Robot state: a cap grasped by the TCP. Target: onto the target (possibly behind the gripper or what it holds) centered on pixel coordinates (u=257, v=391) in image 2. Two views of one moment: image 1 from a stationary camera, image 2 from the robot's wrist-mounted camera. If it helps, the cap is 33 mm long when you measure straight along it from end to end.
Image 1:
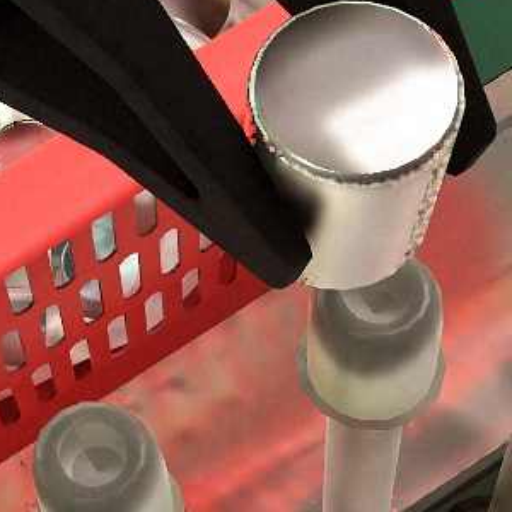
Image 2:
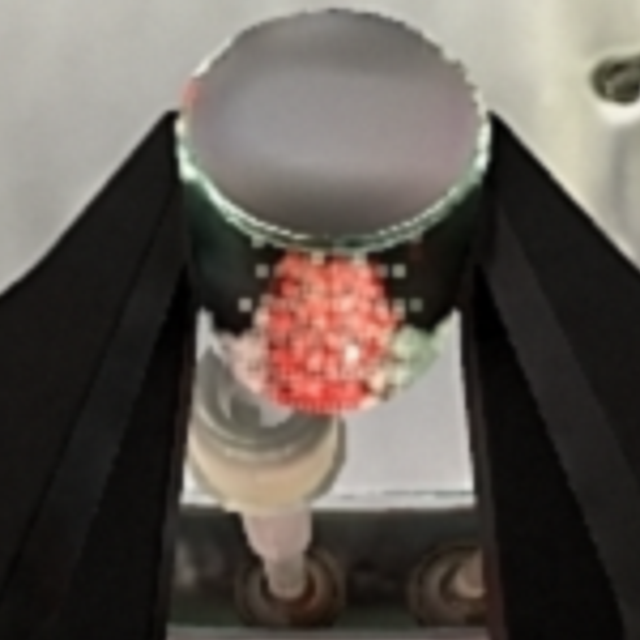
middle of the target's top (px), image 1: (376, 291)
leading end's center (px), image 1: (333, 203)
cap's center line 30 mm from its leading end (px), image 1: (354, 95)
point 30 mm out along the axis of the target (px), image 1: (383, 190)
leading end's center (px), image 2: (328, 300)
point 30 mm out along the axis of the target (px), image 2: (246, 314)
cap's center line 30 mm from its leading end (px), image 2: (333, 131)
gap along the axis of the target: 34.9 mm
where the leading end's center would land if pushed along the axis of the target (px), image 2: (323, 393)
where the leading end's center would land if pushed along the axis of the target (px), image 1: (331, 319)
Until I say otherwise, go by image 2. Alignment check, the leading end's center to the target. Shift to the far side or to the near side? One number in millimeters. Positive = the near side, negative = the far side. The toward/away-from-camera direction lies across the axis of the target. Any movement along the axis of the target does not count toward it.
-0.7
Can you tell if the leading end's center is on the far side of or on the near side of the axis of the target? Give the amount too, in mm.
near side, 0.7 mm
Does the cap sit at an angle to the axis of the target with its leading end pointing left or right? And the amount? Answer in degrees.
0°
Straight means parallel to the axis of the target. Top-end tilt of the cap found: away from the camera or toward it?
The top end is tilted 7° away from the camera.
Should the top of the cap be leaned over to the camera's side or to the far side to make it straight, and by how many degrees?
To the camera's side, 7 degrees.
